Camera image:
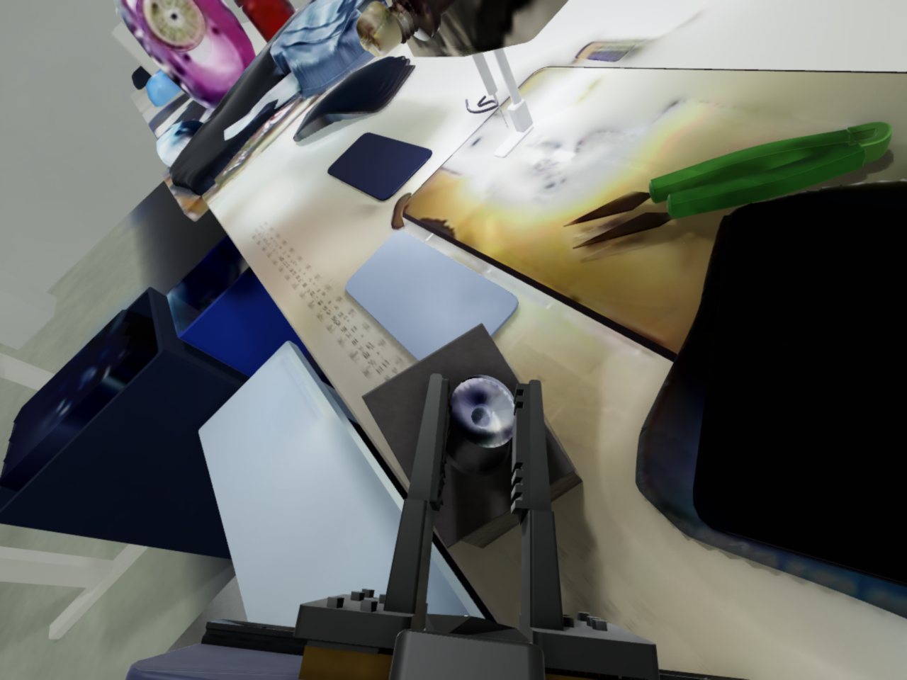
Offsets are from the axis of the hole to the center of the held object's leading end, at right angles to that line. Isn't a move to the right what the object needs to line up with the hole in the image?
No

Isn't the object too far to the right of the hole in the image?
Yes

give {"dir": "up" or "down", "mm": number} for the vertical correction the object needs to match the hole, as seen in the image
{"dir": "down", "mm": 10.5}

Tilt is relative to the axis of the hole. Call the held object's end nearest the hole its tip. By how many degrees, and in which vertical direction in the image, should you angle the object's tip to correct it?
14° down

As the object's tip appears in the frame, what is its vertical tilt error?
Tip tilted up

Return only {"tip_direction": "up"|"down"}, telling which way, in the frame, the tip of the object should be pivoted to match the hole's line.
{"tip_direction": "down"}
